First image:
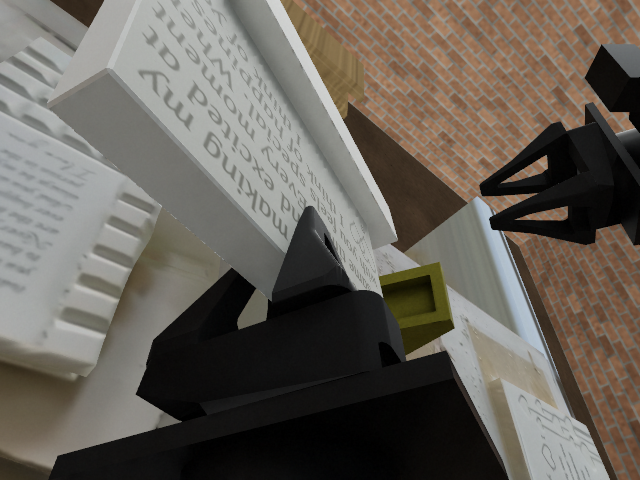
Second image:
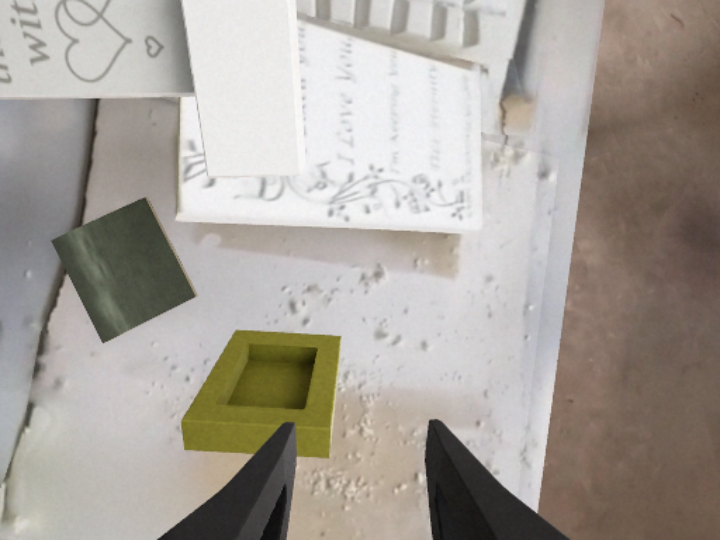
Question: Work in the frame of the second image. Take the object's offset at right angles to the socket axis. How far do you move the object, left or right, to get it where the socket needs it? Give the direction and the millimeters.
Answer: 2.0 mm right
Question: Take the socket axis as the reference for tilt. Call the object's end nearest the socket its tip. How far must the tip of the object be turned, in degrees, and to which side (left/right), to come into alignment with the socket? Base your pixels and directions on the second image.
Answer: 4.1 degrees, left
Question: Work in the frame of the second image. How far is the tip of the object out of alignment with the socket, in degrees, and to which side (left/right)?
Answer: 4.1 degrees, right
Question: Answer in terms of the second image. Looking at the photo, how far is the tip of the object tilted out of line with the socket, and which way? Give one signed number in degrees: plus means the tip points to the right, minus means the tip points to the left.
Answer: 4.1°
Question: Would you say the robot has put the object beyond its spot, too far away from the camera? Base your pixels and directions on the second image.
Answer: Yes
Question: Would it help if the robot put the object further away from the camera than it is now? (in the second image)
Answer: No
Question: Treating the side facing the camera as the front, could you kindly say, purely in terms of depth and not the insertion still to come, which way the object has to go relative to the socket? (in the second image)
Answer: Toward the front
